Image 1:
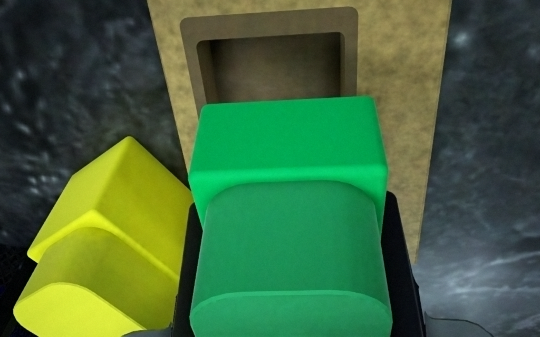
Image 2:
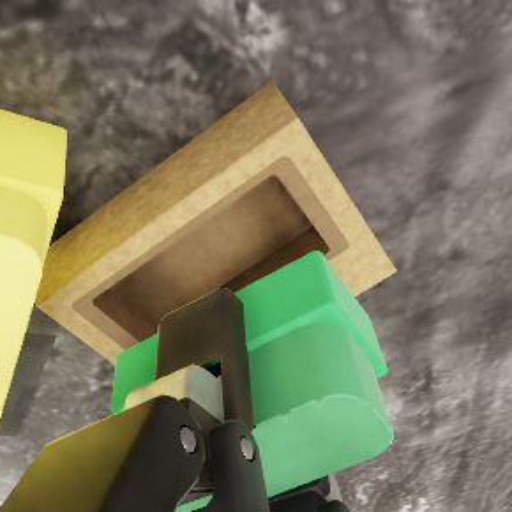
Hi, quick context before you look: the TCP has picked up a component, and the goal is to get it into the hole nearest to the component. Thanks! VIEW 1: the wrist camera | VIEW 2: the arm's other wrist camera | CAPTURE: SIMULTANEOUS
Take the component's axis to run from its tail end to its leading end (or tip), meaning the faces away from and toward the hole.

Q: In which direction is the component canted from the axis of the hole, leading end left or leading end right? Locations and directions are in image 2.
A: right
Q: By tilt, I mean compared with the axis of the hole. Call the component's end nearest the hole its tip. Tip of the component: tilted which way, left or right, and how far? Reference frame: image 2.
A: 7° to the right
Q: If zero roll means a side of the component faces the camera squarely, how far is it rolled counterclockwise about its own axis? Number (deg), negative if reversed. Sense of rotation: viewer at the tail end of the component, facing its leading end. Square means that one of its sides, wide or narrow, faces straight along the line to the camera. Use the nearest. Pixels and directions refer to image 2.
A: 28
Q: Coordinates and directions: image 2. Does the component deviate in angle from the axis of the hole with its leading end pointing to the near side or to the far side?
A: near side
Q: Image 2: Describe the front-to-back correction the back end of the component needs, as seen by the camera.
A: Leaning toward the camera
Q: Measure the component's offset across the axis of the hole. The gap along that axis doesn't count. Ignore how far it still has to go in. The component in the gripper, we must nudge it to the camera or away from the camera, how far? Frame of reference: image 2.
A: To the camera, 3.4 mm.
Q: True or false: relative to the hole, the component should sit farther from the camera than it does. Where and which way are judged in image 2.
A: False
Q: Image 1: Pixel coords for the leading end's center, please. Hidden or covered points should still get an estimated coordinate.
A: [295, 212]
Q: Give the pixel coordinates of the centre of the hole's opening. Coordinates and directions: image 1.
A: [279, 153]
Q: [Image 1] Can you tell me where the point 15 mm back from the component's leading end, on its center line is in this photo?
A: [295, 269]
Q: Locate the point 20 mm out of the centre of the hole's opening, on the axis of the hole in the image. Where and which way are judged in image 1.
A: [277, 203]
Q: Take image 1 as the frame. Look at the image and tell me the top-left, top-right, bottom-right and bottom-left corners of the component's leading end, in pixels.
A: [199, 103], [375, 94], [360, 287], [243, 289]
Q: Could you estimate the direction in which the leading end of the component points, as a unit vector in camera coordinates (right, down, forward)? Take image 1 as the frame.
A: [0.03, -0.71, 0.71]
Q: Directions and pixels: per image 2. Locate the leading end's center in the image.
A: [241, 338]
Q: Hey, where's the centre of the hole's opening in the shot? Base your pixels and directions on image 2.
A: [212, 275]
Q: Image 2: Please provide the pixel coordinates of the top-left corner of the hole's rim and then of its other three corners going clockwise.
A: [89, 301], [274, 172], [331, 250], [161, 359]
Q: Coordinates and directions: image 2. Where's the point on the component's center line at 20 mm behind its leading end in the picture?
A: [249, 398]
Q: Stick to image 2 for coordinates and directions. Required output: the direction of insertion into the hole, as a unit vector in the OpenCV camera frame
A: [-0.18, -0.61, 0.77]
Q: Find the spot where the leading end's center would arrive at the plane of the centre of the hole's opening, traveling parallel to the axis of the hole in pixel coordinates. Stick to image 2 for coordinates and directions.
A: [225, 281]
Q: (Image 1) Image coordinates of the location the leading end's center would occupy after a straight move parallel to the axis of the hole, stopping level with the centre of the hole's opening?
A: [295, 148]
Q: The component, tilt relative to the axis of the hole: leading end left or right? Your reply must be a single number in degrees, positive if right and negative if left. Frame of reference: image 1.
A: -1
